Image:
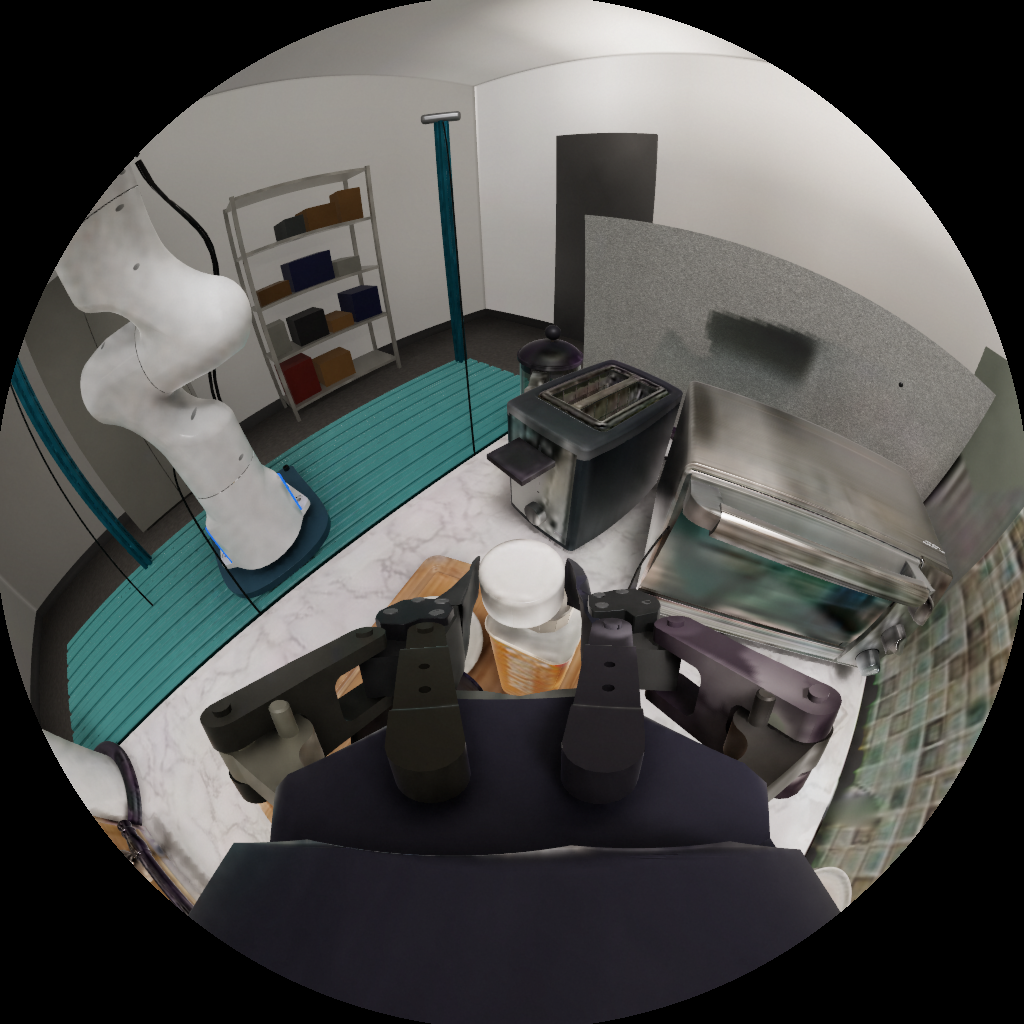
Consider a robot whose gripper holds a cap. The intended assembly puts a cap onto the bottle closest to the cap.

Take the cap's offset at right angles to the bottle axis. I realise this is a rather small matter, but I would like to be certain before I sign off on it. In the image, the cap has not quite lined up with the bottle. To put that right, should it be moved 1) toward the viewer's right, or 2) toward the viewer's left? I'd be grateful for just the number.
1
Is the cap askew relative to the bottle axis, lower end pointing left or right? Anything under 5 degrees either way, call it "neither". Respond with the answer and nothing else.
neither
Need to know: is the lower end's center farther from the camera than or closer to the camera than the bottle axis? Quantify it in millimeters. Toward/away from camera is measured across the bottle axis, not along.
13.9 mm closer
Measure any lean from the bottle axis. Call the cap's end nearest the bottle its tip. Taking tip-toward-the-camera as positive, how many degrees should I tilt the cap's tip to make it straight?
-7 degrees
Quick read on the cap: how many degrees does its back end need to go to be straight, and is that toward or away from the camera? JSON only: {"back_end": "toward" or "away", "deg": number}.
{"back_end": "toward", "deg": 7}
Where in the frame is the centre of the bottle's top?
x=545, y=593
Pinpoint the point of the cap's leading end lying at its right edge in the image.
x=564, y=596
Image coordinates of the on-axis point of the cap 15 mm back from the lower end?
x=522, y=576
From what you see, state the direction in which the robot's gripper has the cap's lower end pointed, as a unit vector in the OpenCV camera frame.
[0.04, 0.76, 0.65]
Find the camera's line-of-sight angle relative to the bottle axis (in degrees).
29
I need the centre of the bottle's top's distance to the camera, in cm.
21.3 cm
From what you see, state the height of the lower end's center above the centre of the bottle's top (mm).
23.1
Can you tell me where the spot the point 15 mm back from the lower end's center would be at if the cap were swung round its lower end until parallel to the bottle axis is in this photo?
x=523, y=579
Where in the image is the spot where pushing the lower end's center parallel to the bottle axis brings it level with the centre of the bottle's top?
x=522, y=613
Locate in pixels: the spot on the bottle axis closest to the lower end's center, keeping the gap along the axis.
x=547, y=573
